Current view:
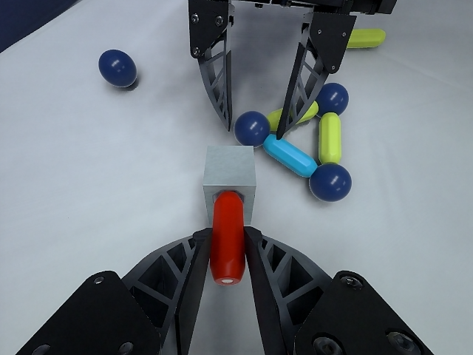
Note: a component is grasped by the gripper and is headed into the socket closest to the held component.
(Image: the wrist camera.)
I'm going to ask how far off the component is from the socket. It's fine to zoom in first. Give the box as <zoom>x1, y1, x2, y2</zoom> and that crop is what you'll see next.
<zoom>150, 140, 330, 320</zoom>
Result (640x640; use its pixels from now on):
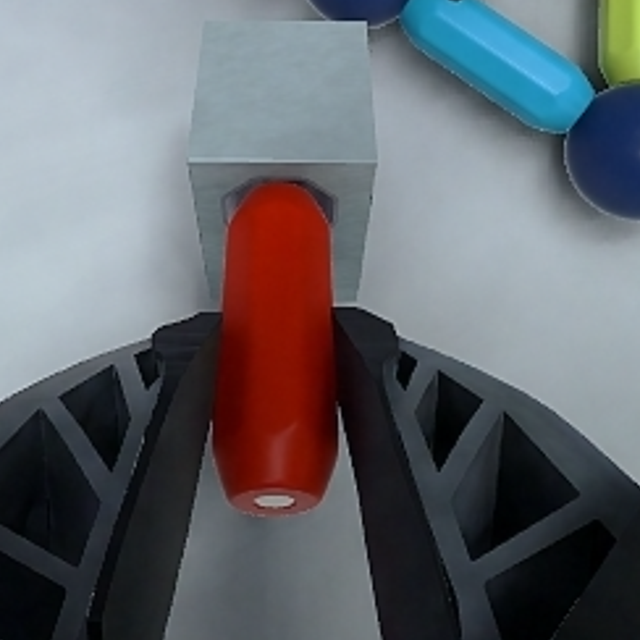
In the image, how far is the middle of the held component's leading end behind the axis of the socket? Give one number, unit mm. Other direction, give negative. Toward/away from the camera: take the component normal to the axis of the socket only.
-6
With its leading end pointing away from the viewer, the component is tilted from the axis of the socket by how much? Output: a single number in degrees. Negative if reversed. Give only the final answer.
+2.6
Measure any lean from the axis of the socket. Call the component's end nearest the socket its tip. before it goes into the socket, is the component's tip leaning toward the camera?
no
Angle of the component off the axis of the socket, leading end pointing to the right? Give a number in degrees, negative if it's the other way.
-0.4
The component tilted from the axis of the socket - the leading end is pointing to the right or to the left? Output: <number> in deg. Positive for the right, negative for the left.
-0.4
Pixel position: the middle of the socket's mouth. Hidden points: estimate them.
(280, 211)
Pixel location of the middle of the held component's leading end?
(279, 203)
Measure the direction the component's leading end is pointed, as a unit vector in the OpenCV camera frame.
[-0.01, -0.73, 0.68]
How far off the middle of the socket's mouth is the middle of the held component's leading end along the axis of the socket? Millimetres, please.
2 mm
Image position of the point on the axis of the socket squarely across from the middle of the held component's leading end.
(280, 220)
